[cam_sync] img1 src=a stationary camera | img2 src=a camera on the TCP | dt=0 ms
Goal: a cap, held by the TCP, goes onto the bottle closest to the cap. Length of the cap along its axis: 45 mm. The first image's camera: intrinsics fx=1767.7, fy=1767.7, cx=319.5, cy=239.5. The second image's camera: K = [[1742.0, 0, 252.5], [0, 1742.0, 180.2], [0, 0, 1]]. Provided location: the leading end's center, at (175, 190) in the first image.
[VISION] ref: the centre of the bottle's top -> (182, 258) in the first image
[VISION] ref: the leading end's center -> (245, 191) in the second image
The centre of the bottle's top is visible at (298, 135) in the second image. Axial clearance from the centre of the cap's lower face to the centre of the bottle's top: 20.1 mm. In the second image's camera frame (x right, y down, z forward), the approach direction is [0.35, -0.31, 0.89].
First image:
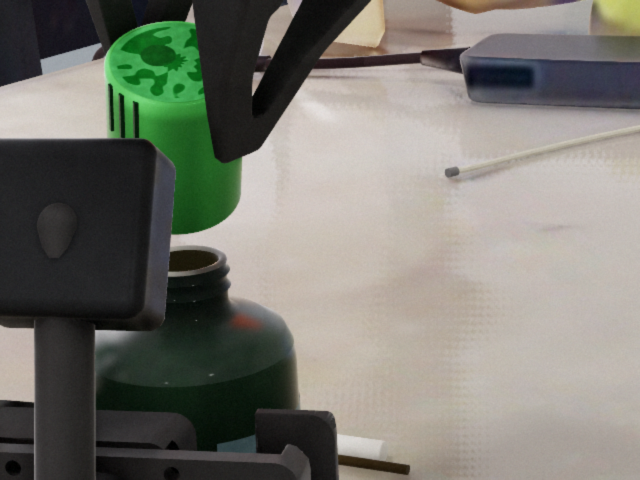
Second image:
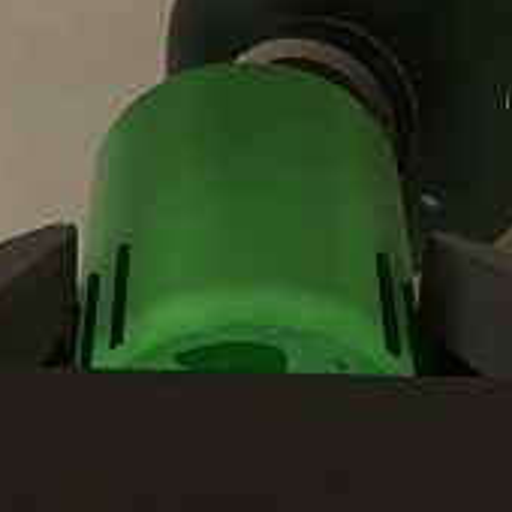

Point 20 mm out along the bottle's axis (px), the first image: (176, 190)
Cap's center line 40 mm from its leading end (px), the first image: (174, 77)
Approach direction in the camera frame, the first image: [0.05, 0.95, 0.31]
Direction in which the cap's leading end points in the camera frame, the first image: [-0.05, 0.73, 0.69]
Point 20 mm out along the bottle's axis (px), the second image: (244, 184)
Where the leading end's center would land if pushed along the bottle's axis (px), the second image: (299, 142)
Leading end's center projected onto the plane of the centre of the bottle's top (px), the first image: (180, 259)

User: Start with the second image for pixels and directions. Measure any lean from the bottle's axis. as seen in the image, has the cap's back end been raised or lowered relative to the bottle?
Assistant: it's been lowered.

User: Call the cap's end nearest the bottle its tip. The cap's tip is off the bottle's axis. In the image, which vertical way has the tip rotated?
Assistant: Up

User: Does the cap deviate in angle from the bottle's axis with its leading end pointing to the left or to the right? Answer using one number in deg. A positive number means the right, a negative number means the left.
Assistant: -20

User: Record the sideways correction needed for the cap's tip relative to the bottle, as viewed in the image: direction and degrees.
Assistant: Right, 20°

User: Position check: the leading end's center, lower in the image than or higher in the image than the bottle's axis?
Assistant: Lower

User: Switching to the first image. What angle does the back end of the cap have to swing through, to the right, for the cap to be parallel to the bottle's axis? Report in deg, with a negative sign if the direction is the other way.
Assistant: -3

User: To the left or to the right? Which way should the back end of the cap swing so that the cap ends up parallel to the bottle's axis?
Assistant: Left

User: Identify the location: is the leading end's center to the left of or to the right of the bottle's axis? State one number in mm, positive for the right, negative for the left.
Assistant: -0.5
